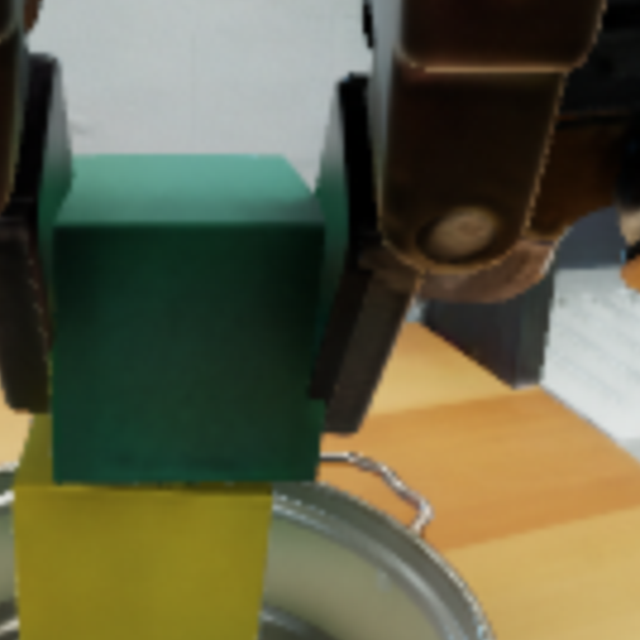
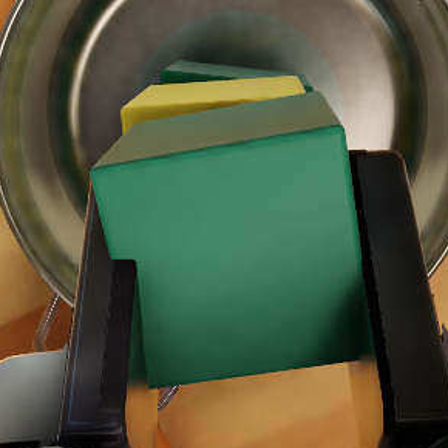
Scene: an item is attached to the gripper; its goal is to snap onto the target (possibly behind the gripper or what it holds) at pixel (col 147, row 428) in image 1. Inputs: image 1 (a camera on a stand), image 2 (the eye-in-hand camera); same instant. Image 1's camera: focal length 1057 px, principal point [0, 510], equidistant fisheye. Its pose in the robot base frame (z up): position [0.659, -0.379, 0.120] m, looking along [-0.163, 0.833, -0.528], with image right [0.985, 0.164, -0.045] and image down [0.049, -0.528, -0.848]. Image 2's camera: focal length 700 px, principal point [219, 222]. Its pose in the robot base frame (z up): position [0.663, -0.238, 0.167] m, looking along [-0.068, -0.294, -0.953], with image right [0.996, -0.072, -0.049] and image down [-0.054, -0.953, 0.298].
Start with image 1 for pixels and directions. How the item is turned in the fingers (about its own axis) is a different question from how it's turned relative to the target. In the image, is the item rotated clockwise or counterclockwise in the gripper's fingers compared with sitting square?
counterclockwise
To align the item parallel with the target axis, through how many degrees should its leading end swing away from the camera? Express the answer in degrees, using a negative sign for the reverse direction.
-1
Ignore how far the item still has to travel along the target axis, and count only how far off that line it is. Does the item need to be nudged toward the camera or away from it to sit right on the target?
Away from it
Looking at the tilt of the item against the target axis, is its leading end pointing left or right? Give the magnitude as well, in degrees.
0 deg
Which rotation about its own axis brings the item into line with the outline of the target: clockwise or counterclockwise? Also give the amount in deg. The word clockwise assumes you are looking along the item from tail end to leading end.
6 deg clockwise
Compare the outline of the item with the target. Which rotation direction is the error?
Counterclockwise
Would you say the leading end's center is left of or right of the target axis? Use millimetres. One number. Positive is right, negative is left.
3.3
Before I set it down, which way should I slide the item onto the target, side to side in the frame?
Left
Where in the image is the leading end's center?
[175, 422]
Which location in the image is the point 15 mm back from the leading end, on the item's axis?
[179, 304]
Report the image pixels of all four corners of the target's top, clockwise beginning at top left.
[42, 372], [261, 381], [275, 497], [8, 484]
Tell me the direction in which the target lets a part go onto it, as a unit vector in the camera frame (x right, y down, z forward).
[0.04, 0.85, 0.53]
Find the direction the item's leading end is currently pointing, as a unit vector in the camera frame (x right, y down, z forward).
[0.05, 0.84, 0.54]
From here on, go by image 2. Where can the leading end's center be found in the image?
[241, 198]
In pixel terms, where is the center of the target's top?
[220, 193]
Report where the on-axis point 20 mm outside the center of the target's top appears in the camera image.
[213, 233]
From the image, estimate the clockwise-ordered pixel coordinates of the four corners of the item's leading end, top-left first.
[130, 123], [321, 89], [347, 269], [169, 296]
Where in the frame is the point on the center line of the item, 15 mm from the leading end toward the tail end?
[239, 229]
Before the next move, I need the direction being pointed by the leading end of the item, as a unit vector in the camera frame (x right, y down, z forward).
[0.05, -0.31, 0.95]
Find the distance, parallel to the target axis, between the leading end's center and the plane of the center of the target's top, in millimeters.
1.2 mm
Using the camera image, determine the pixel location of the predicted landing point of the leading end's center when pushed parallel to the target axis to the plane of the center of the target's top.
[241, 196]
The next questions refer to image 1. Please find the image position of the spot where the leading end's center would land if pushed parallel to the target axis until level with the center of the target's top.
[175, 431]
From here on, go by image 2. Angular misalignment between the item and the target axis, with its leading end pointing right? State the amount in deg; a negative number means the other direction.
0
